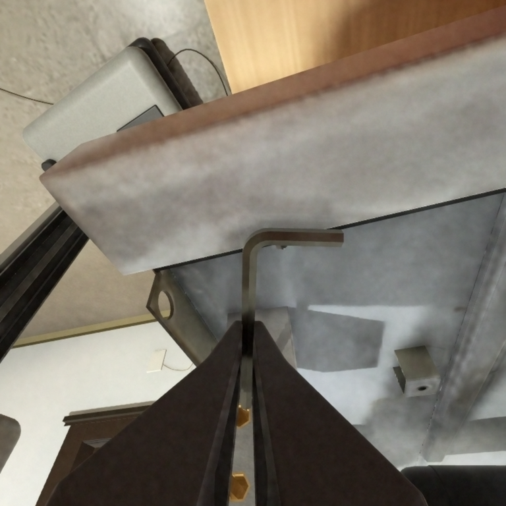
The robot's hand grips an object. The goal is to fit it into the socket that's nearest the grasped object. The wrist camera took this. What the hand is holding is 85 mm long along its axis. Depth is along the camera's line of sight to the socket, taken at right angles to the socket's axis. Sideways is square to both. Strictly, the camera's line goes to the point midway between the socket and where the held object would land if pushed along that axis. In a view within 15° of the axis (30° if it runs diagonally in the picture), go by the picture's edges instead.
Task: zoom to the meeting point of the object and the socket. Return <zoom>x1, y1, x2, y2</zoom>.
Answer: <zoom>200, 340, 310, 450</zoom>
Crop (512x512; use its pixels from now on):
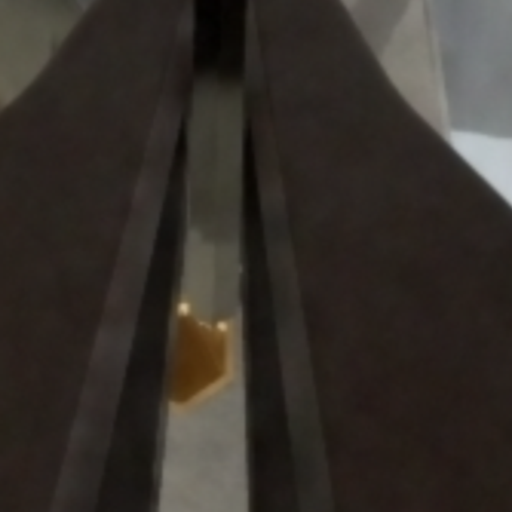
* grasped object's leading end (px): (213, 300)
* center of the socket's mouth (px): (181, 352)
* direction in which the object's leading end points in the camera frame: [-0.04, 0.88, 0.47]
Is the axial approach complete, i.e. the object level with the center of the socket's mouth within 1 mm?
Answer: yes
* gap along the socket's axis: 0.7 mm
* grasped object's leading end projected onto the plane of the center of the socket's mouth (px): (214, 304)
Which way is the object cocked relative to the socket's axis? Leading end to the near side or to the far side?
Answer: near side
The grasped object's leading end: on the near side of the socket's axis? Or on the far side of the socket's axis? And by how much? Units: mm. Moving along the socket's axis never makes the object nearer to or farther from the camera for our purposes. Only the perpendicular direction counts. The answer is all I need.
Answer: far side, 2.2 mm
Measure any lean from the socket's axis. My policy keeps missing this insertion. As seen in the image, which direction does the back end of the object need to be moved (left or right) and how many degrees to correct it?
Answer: Left, 16 degrees
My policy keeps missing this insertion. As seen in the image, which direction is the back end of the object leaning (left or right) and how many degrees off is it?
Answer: Right, 16 degrees
